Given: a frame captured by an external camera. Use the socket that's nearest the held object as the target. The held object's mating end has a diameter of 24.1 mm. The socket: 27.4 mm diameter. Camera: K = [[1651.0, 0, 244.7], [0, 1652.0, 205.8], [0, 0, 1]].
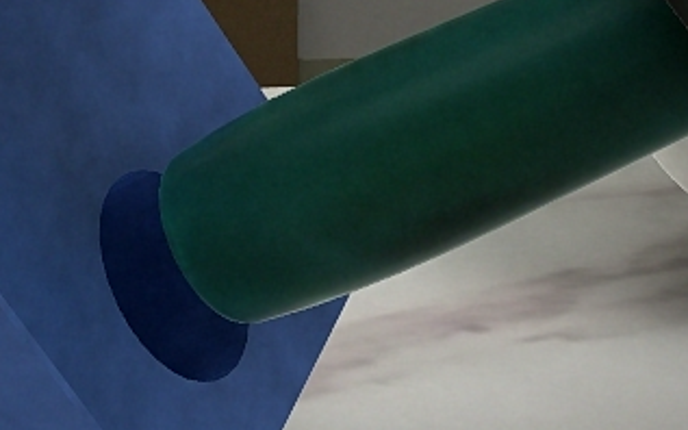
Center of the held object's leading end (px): (212, 240)
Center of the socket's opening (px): (177, 274)
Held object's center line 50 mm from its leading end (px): (590, 59)
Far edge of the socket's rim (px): (231, 248)
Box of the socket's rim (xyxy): [99, 170, 248, 381]
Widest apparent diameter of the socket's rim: 225 px
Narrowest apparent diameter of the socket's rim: 127 px
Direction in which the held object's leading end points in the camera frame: [-0.79, 0.39, 0.47]
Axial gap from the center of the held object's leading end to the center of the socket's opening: 8.0 mm
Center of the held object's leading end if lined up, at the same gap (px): (228, 250)
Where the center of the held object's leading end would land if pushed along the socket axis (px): (161, 264)
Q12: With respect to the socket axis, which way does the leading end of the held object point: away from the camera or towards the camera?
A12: Towards
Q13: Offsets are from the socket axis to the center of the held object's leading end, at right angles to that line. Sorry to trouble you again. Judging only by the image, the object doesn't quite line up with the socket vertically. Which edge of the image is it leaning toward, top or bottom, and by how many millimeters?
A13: Top, 1.9 mm
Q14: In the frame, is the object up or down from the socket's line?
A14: It's up from the line in the frame.
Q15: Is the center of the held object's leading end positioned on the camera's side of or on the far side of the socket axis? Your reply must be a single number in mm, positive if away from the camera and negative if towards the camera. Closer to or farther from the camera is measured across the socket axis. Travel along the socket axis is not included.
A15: -2.2
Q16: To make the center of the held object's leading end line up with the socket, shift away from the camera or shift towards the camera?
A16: Away
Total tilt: 3.1 deg
